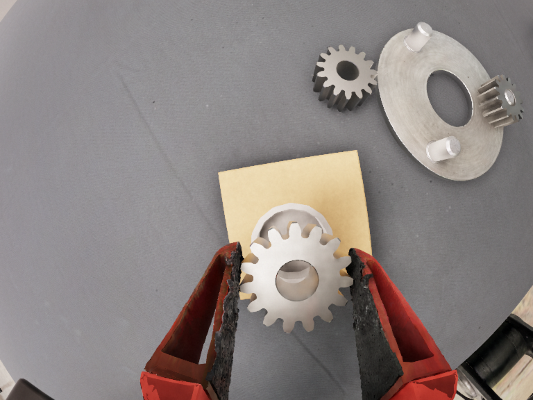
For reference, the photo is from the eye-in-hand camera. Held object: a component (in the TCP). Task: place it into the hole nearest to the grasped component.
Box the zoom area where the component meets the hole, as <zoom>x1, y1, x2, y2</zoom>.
<zoom>220, 180, 390, 350</zoom>
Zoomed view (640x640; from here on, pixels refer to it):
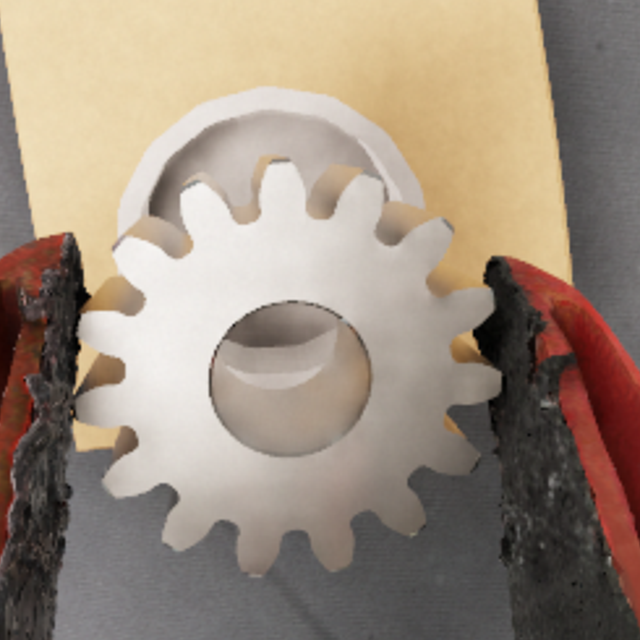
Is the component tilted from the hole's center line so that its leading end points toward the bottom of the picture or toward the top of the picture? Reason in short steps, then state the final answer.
Leading end at (275,329)
20 mm back along its center line: (286,367)
If it were straight, that would be at (283,383)
The difference has a component of 15.0 px toward the top of the picture
At about 9.3 px/mm, that's 15.0 / 9.3 = 1.6 mm
Its tail end leans asin(1.6 / 20) = 5° that way, so its leading end points toward the bottom of the picture
Final answer: down
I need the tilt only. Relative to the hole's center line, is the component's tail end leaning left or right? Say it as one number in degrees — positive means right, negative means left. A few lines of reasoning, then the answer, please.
Leading end at (275,329)
20 mm back along its center line: (286,367)
If it were straight, that would be at (283,383)
The difference has a component of 3.3 px right
At about 9.94 px/mm, that's 3.3 / 9.94 = 0.3 mm
Its tail end leans asin(0.3 / 20) = 1° that way, so its leading end points left
Final answer: 1
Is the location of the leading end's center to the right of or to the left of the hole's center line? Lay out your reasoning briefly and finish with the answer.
Leading end at (275,329), hole at (273,245)
Gap along the axis ≈ 39.7 mm
Pushed straight in, it lands at (266,262)
Its miss has a component of 7.0 px left
Scale that way ≈ 6.16 px/mm
Offset = 7.0 / 6.16 = 1.1 mm
Final answer: left
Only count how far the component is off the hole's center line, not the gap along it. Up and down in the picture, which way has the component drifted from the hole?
Down
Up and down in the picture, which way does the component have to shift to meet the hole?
Up
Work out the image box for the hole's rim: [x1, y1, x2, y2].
[138, 109, 406, 373]
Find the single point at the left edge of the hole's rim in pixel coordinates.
(136,244)
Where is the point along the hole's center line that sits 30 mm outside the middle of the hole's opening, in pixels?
(281,288)
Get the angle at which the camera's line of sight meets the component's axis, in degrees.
12°
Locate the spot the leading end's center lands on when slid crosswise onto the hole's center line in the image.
(285,307)
